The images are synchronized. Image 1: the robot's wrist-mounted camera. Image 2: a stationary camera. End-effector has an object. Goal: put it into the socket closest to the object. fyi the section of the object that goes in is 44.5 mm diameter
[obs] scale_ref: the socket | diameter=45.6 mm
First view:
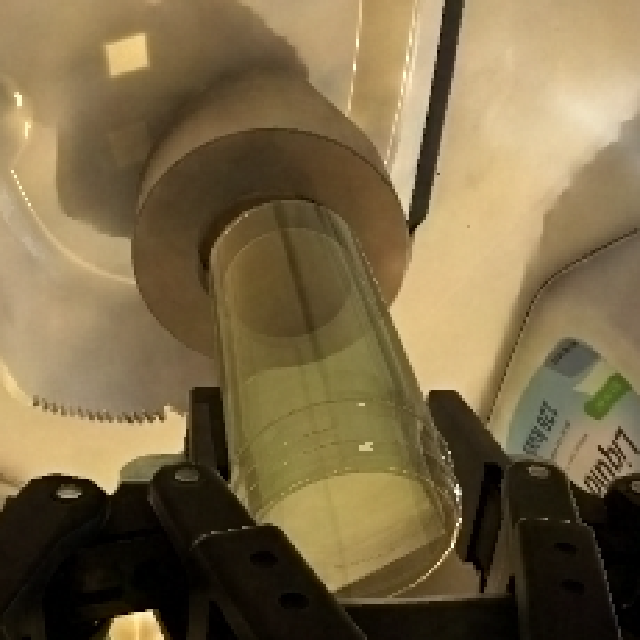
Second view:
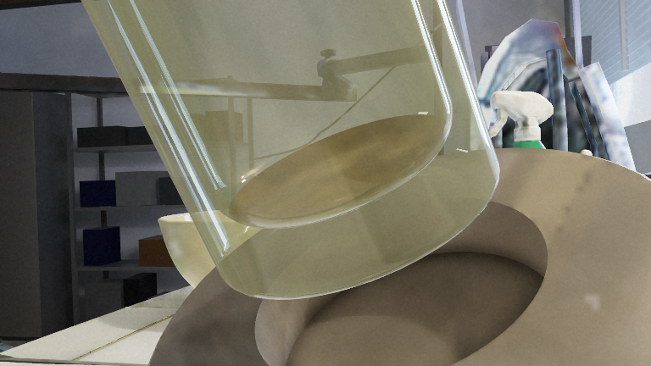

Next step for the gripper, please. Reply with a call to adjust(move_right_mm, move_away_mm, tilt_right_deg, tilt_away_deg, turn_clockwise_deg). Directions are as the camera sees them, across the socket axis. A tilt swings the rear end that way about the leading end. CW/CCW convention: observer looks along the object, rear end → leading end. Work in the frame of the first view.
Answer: adjust(-3.6, 2.4, -4, 1, 0)
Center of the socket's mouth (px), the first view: [271, 260]
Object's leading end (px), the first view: [285, 268]
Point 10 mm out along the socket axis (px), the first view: [273, 278]
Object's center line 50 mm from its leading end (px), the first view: [311, 375]
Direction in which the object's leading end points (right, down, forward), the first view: [0.00, -0.59, 0.81]
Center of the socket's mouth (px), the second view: [392, 277]
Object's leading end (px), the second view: [358, 218]
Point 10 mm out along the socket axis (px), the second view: [371, 222]
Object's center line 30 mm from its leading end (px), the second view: [281, 32]
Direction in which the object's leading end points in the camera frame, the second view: [0.37, 0.88, 0.31]
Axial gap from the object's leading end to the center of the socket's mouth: 9 mm
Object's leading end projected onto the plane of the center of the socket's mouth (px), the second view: [378, 267]
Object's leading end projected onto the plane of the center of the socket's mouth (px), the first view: [283, 251]

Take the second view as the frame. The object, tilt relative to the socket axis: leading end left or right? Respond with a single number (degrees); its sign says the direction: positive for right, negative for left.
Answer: 0

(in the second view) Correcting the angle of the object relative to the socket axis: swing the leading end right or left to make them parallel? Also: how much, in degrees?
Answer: 0°

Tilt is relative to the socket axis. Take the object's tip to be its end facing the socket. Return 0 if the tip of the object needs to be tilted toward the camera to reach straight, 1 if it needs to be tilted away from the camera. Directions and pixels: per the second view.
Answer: 1

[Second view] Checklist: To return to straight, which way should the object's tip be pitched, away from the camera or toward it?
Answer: The tip should be pitched 4° away from the camera.
